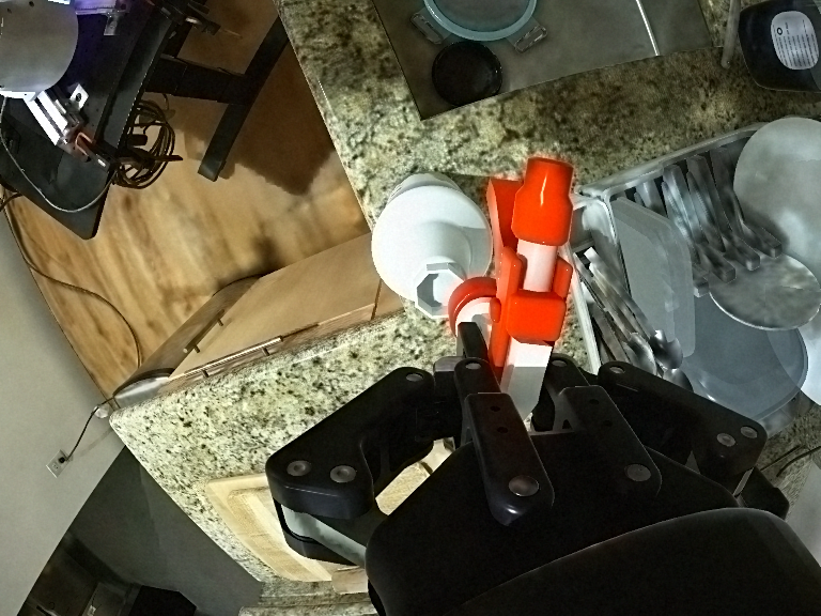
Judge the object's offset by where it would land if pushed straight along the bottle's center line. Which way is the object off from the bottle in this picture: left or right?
right

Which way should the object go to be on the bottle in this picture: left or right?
left

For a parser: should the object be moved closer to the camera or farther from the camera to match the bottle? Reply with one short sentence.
It should be moved closer to the camera.
